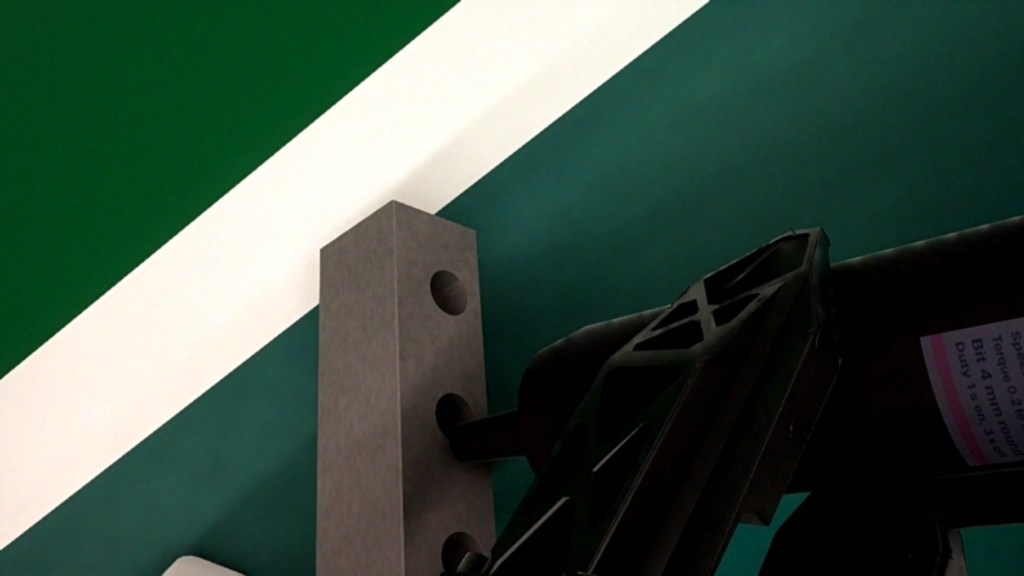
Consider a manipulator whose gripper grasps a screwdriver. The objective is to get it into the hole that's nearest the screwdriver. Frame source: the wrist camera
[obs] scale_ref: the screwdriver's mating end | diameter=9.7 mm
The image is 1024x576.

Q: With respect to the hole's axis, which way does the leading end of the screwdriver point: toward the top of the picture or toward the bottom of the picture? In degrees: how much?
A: 8° up
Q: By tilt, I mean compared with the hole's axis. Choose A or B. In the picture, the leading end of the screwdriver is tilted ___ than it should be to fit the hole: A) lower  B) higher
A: B
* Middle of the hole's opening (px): (455, 417)
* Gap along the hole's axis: 1 mm
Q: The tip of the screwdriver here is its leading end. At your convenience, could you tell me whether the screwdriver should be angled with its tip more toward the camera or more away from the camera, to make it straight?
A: Away
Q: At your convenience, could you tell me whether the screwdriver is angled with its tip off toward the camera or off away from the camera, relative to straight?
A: Toward
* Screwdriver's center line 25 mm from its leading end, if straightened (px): (549, 409)
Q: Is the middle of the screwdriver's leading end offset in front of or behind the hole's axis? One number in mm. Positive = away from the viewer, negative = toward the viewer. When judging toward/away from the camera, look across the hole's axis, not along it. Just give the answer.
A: -2
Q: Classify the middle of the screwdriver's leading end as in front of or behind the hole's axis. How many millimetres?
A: 2 mm in front
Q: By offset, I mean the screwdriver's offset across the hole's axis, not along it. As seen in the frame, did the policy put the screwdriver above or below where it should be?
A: Below
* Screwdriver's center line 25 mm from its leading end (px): (560, 425)
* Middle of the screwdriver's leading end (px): (462, 443)
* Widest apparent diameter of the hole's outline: 52 px
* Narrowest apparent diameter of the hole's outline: 37 px
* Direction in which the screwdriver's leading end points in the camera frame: [-0.77, 0.23, 0.60]
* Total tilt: 9°
